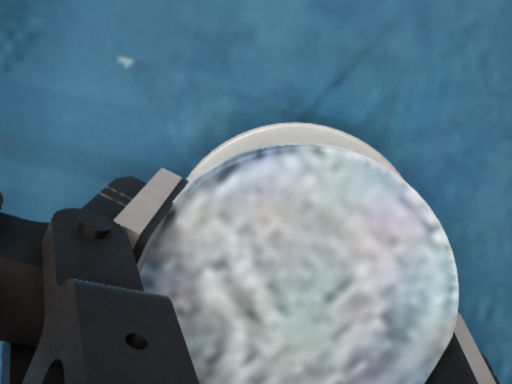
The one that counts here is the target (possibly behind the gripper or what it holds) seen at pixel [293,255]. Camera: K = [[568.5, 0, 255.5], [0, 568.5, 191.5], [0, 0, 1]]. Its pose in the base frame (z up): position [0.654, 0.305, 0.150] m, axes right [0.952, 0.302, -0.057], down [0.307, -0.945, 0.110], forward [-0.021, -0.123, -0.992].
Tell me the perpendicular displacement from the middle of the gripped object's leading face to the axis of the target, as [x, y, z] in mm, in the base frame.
[-2.3, 5.4, 0.0]

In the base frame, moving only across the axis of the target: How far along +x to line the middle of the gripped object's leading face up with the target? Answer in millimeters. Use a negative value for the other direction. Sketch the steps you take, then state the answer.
Move right ≈ -0.6 mm, along [0.95, 0.30, 0.00]
Move down in the image ≈ -5.8 mm, along [0.30, -0.95, 0.00]
x: -0.6 × 0.95 + -5.8 × 0.3 = -2.3 mm
=> -2.3

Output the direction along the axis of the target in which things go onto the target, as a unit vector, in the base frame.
[0.00, 0.00, -1.00]

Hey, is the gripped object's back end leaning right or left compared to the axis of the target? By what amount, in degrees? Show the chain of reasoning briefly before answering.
Leading end at (296, 295)
10 mm back along its center line: (298, 315)
If it were straight, that would be at (297, 310)
The difference has a component of 1.7 px right
At about 5.23 px/mm, that's 1.7 / 5.23 = 0.3 mm
Its back end leans asin(0.3 / 10) = 2° that way, so its leading end points left
=> right, 2 deg

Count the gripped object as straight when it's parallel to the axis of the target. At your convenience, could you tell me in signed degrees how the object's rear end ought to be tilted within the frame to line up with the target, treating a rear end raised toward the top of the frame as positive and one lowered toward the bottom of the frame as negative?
+5°

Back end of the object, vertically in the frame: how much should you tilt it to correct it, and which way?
5°, up

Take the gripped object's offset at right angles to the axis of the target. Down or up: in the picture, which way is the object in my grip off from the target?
down

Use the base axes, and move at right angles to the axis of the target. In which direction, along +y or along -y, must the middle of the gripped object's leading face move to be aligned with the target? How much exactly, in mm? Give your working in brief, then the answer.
Move right ≈ -0.6 mm, along [0.95, 0.30, 0.00]
Move down in the image ≈ -5.8 mm, along [0.30, -0.95, 0.00]
y: -0.6 × 0.3 + -5.8 × -0.95 = 5.3 mm
=> +y, 5.3 mm
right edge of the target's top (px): (428, 257)
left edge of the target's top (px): (161, 253)
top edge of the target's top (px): (294, 121)
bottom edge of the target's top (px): (292, 382)
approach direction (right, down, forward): [0.06, -0.11, 0.99]
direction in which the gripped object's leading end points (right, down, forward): [0.02, -0.21, 0.98]

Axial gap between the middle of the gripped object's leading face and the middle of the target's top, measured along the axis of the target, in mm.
Can't tell exactly when looking along the axis: about 8 to 22 mm. A side view would help.
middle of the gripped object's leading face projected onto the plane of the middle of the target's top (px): (295, 280)
